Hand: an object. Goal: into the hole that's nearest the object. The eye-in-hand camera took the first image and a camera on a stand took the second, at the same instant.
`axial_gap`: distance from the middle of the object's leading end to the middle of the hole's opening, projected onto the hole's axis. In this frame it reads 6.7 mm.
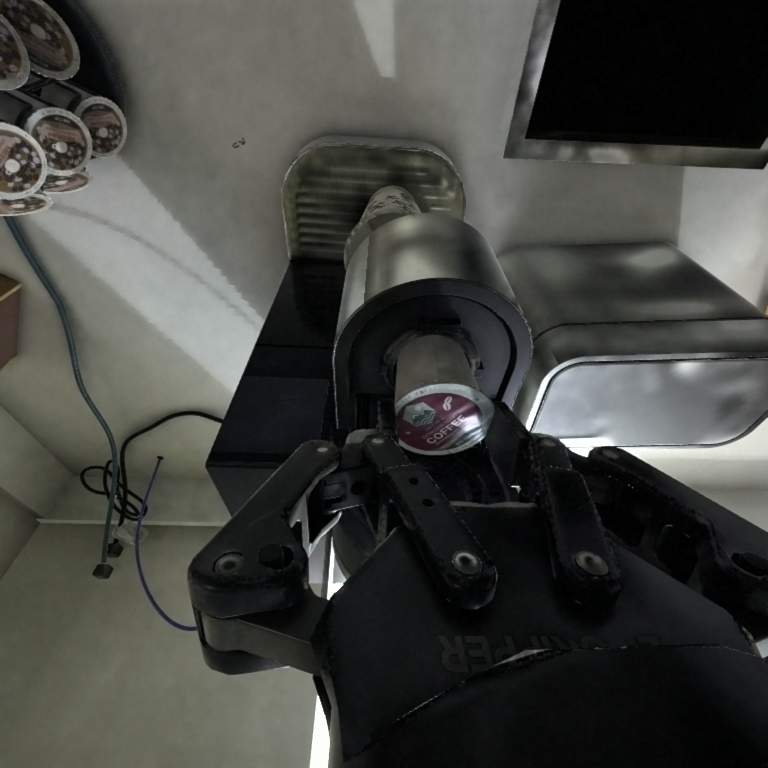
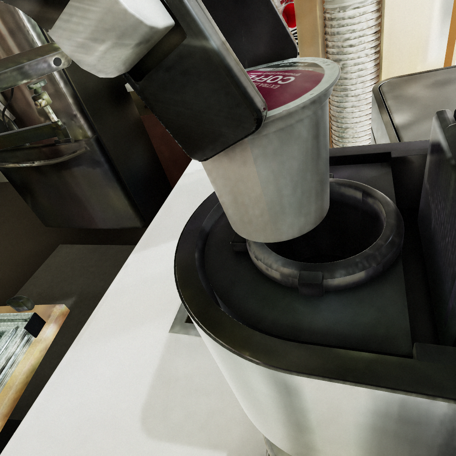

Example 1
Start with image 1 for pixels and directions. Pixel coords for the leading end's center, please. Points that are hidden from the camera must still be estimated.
(430, 361)

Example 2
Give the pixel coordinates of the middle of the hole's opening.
(431, 372)

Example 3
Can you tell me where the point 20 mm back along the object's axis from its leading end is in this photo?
(434, 386)

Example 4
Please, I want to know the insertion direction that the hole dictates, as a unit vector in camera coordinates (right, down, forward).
[0.00, -0.70, 0.72]

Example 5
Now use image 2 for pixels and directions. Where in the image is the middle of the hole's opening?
(318, 217)

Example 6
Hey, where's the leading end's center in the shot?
(277, 209)

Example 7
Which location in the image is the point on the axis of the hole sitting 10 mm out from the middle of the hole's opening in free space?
(315, 196)

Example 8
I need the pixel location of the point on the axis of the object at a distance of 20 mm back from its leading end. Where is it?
(266, 163)

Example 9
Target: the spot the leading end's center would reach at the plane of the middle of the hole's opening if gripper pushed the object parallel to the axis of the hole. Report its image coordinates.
(280, 222)

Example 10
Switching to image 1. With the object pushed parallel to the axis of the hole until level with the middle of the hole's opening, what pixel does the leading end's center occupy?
(429, 354)

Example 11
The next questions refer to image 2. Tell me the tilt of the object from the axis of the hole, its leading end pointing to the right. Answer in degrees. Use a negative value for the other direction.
1.6

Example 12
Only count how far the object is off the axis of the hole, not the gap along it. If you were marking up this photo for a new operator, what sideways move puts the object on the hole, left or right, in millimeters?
Right, 14.1 mm

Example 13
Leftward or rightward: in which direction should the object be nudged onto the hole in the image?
Rightward

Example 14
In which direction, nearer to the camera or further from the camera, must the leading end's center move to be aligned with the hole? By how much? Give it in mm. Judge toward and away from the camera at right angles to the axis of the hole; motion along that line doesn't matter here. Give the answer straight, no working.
0.1 mm nearer
